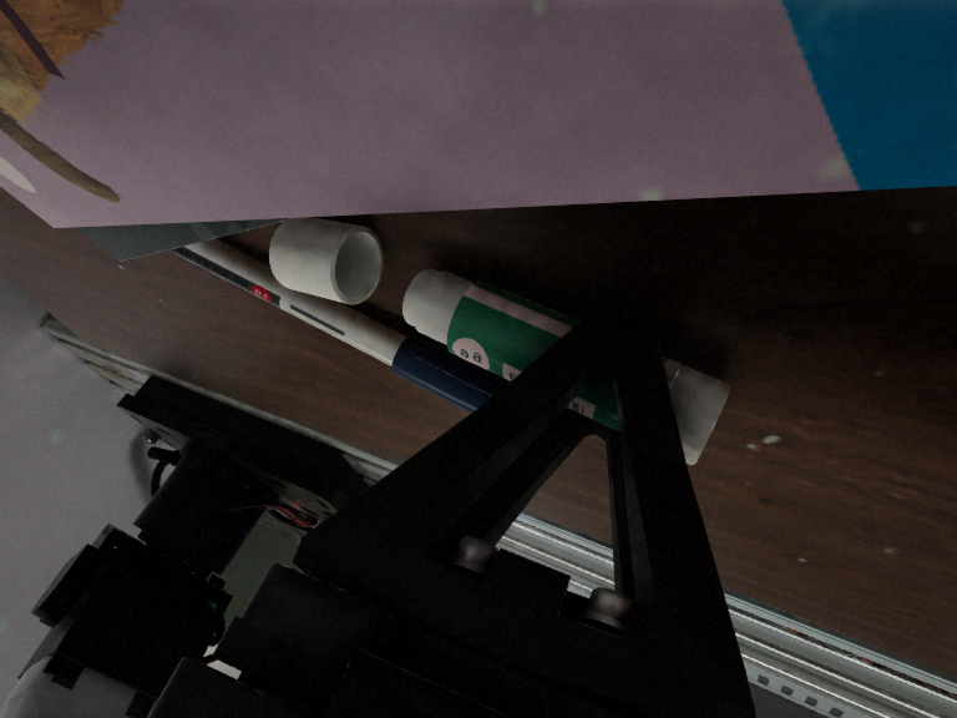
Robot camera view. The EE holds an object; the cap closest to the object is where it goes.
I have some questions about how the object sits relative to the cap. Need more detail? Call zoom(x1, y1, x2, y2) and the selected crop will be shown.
zoom(280, 150, 580, 450)
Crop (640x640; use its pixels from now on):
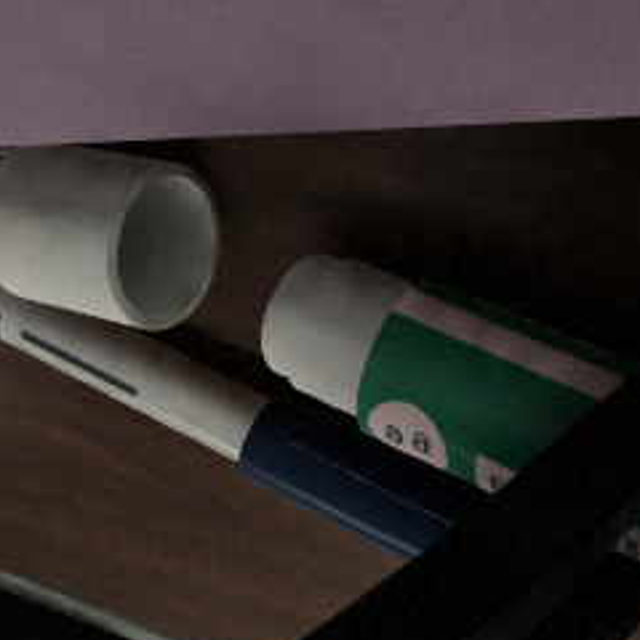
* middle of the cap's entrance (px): (168, 248)
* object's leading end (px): (294, 310)
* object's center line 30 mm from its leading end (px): (522, 411)
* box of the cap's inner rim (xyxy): [117, 175, 214, 319]
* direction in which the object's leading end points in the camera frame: [-0.86, -0.40, 0.31]
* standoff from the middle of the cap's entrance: 13 mm
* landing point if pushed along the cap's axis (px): (206, 290)
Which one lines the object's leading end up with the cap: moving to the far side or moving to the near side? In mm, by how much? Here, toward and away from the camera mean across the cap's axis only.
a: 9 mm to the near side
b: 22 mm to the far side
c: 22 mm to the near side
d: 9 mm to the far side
a
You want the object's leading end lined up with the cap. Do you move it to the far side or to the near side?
near side
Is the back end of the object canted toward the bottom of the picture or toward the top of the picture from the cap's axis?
down
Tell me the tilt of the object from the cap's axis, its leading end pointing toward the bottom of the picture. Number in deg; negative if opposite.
-10
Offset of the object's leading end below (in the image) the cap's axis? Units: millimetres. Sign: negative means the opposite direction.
4
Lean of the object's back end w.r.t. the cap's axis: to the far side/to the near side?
far side
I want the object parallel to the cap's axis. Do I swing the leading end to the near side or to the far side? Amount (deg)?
far side, 9 deg
